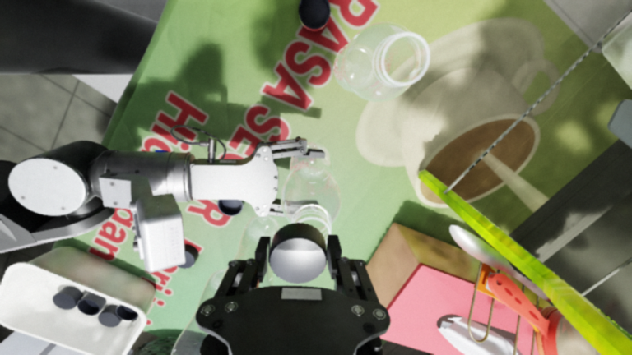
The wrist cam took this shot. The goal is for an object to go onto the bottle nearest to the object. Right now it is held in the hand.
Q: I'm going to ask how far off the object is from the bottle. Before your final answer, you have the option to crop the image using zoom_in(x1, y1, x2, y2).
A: zoom_in(230, 180, 340, 290)
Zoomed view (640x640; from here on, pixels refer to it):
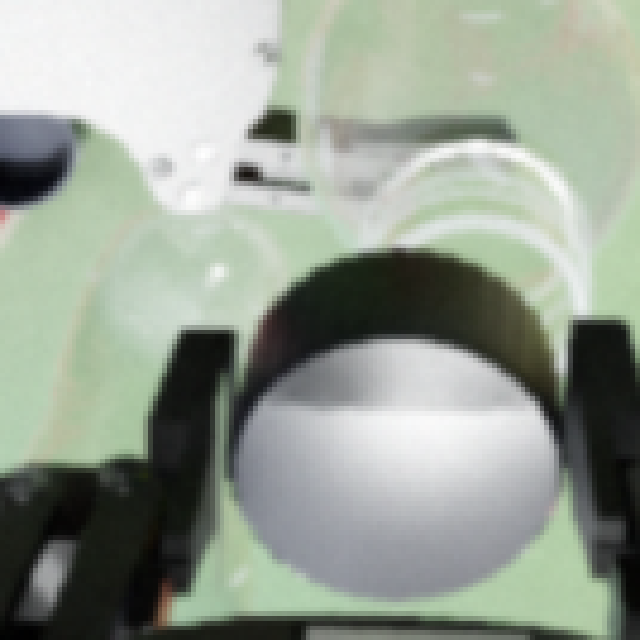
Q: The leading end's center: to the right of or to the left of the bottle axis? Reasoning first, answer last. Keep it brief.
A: Leading end at (401, 383), bottle at (476, 319)
Gap along the axis ≈ 23.9 mm
Pushed straight on, it lands at (407, 282)
Its miss has a component of 69.0 px to the left
Scale that way ≈ 6.96 px/mm
Offset = 69.0 / 6.96 = 9.9 mm
Answer: left
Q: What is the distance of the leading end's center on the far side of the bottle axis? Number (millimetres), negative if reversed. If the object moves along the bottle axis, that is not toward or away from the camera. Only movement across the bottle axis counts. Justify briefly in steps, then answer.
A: Leading end at (401, 383), bottle at (476, 319)
Gap along the axis ≈ 23.9 mm
Pushed straight on, it lands at (407, 282)
Its miss has a component of 36.1 px nearer to the camera
Scale that way ≈ 5.97 px/mm
Offset = 36.1 / 5.97 = 6.0 mm
Answer: -6.0
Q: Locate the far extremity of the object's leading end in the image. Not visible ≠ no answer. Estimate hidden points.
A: (400, 508)
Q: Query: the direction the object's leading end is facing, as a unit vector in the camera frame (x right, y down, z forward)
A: [-0.03, -0.37, 0.93]
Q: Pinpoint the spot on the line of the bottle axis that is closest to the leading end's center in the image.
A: (477, 423)
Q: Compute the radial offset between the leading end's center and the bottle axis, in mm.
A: 11.6 mm
